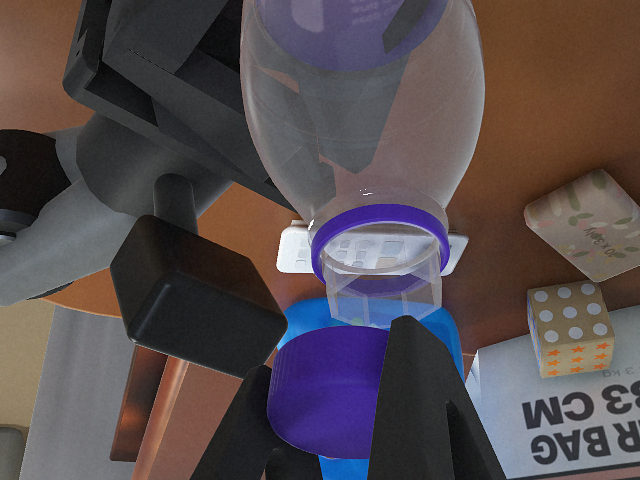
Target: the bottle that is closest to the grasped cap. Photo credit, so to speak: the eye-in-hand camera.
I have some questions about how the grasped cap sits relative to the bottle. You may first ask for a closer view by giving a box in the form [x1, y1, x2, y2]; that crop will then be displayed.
[230, 140, 570, 480]
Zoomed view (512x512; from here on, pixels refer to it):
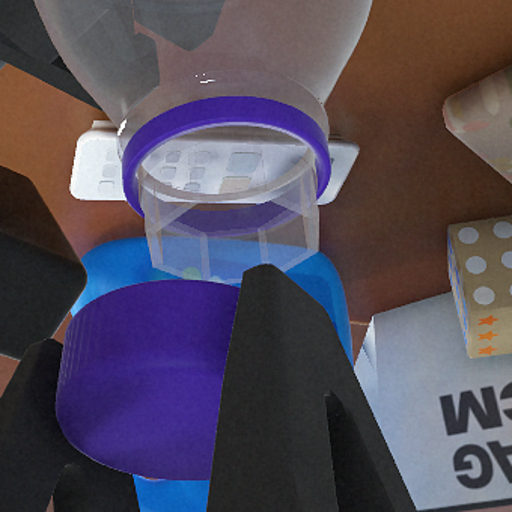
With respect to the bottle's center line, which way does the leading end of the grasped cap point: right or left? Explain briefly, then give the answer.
Leading end at x=183, y=346
10 mm back along its center line: x=182, y=420
If it were straight, that would be at x=189, y=423
The difference has a component of 6.3 px left
At about 8.5 px/mm, that's 6.3 / 8.5 = 0.7 mm
Its back end leans asin(0.7 / 10) = 4° that way, so its leading end points right
Final answer: Right
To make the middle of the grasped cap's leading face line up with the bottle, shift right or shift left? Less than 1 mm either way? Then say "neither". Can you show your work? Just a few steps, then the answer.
Leading end at x=183, y=346, bottle at x=233, y=242
Gap along the axis ≈ 16.2 mm
Pushed straight on, it lands at x=176, y=234
Its miss has a component of 56.8 px left
Scale that way ≈ 7.52 px/mm
Offset = 56.8 / 7.52 = 7.6 mm
Final answer: Right
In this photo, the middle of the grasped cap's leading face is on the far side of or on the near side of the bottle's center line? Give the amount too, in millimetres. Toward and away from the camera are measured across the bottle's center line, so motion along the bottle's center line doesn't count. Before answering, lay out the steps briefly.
Leading end at x=183, y=346, bottle at x=233, y=242
Gap along the axis ≈ 16.2 mm
Pushed straight on, it lands at x=176, y=234
Its miss has a component of 12.9 px to the near side
Scale that way ≈ 3.92 px/mm
Offset = 12.9 / 3.92 = 3.3 mm
Final answer: 3.3 mm to the near side
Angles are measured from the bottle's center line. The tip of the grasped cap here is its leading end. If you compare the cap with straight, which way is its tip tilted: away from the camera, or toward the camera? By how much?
Away from the camera, 5 degrees
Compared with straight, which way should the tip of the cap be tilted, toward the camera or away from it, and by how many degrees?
Toward the camera, 5°
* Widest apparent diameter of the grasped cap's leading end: 240 px
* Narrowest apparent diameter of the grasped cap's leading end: 126 px
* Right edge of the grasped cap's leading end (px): x=305, y=344
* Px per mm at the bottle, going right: 7.5
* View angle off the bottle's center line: 59 deg
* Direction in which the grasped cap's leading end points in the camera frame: [0.04, -0.75, 0.66]
